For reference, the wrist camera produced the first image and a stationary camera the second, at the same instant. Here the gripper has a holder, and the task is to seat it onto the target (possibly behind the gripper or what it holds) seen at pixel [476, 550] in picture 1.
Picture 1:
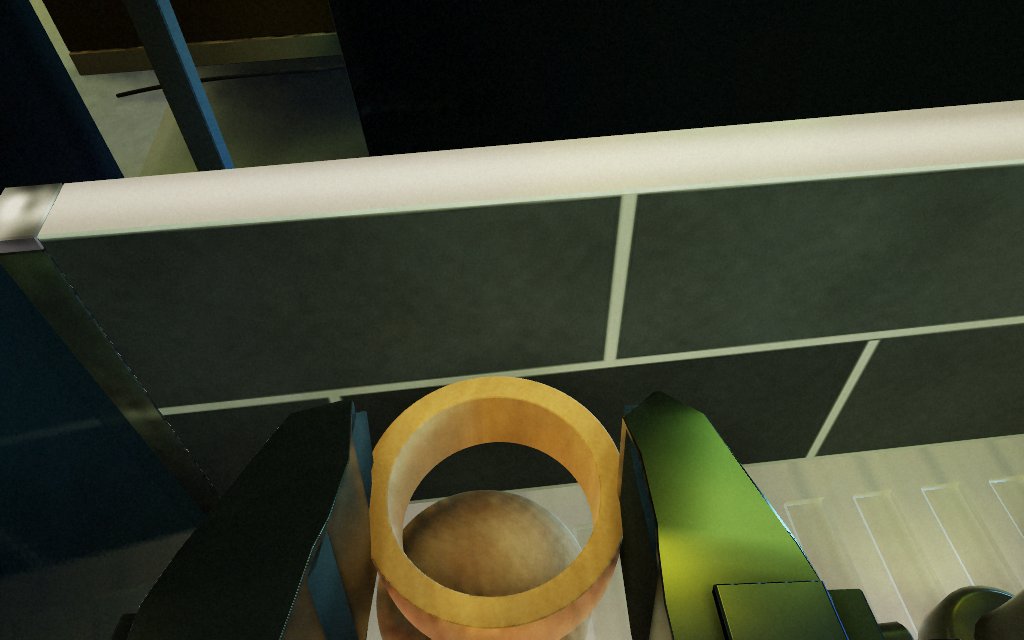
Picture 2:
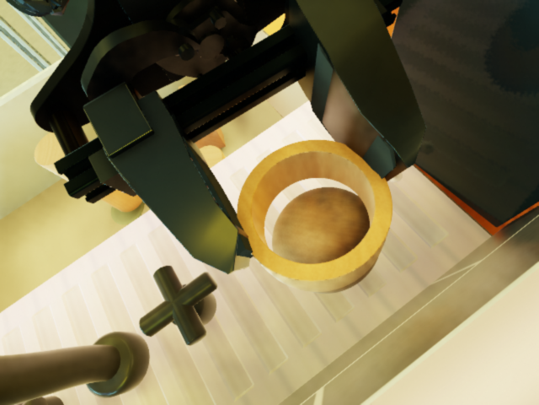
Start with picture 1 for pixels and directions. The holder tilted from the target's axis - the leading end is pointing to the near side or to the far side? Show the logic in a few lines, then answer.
Leading end at (497, 527)
10 mm back along its center line: (495, 502)
If it were straight, that would be at (495, 499)
The difference has a component of 3.3 px to the near side
At about 5.77 px/mm, that's 3.3 / 5.77 = 0.6 mm
Its back end leans asin(0.6 / 10) = 3° that way, so its leading end points to the far side
Answer: Far side

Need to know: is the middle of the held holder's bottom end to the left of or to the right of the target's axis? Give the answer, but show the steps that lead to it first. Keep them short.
Leading end at (497, 527), target at (476, 550)
Gap along the axis ≈ 7.8 mm
Pushed straight on, it lands at (499, 546)
Its miss has a component of 23.7 px right
Scale that way ≈ 5.66 px/mm
Offset = 23.7 / 5.66 = 4.2 mm
Answer: Right
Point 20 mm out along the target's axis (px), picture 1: (467, 496)
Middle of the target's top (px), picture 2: (325, 223)
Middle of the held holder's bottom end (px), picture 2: (315, 223)
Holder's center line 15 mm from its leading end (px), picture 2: (310, 203)
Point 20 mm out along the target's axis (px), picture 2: (324, 200)
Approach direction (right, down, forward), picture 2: [0.18, 0.37, 0.91]
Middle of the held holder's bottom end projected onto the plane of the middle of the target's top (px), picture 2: (316, 231)

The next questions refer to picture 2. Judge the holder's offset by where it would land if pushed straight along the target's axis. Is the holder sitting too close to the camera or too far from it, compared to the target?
Too close
